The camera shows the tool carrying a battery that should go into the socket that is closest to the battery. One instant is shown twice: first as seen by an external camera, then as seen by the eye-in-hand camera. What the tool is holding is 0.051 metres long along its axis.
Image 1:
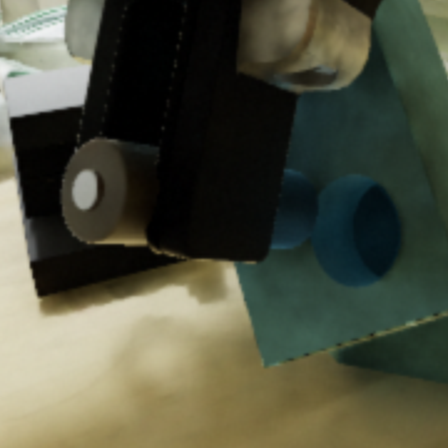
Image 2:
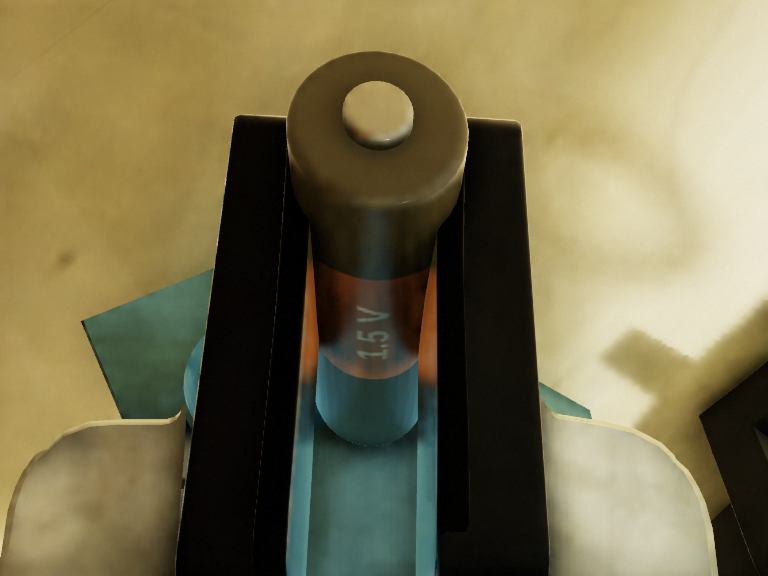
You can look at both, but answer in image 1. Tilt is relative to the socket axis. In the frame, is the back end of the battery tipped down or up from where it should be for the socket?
up

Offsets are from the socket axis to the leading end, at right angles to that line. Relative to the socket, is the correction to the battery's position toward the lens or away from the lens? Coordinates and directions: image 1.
Toward the lens

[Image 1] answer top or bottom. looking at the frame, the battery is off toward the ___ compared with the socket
top

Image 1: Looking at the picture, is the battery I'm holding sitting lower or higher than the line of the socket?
higher
